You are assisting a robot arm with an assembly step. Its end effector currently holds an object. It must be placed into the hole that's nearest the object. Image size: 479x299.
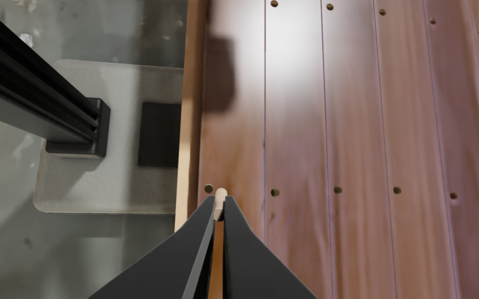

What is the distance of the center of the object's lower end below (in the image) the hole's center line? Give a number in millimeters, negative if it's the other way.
3.4

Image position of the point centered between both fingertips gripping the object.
(220, 207)

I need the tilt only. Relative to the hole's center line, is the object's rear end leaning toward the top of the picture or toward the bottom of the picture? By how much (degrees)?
Down, 17°

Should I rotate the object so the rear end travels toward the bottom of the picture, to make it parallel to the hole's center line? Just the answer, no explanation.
No

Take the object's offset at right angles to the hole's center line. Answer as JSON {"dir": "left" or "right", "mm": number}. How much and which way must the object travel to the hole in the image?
{"dir": "left", "mm": 4.8}

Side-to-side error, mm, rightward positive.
4.8 mm

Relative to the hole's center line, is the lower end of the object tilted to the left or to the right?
Right

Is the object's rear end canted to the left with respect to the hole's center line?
Yes

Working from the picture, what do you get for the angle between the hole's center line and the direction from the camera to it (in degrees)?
3°

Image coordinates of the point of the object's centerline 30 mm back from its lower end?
(219, 215)

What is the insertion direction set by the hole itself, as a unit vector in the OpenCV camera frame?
[-0.14, 0.17, 0.98]

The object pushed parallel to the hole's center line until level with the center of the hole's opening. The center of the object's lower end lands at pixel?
(217, 194)

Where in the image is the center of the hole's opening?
(209, 188)

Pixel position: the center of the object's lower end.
(221, 193)

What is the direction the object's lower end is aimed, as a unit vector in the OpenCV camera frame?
[-0.04, -0.11, 0.99]
